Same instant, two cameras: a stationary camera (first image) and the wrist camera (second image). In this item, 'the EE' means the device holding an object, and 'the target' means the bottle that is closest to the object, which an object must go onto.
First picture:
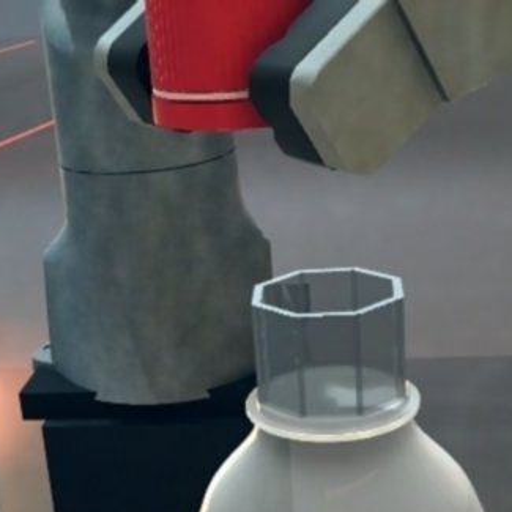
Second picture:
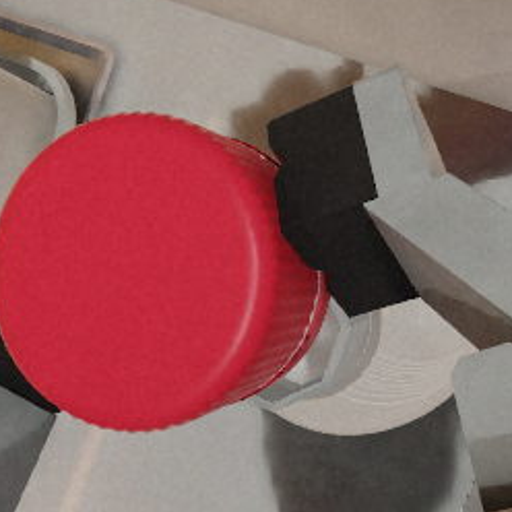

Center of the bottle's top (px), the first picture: (326, 290)
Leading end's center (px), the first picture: (255, 113)
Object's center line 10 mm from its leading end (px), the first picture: (250, 47)
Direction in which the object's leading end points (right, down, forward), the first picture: [0.10, 0.92, 0.37]
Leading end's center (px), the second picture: (204, 269)
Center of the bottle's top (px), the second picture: (269, 328)
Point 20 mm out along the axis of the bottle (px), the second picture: (223, 341)
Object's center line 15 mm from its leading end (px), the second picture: (148, 270)
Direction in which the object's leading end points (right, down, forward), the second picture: [0.31, 0.04, 0.95]
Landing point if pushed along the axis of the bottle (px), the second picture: (277, 267)
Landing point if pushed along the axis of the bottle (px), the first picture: (268, 297)

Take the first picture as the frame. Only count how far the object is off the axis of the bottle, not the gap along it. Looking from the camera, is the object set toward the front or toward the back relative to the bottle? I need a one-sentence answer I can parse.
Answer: It is set toward the front.

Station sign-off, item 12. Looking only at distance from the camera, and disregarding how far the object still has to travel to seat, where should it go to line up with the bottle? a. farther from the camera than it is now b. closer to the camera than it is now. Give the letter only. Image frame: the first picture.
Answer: a

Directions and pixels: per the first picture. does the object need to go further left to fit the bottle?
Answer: no
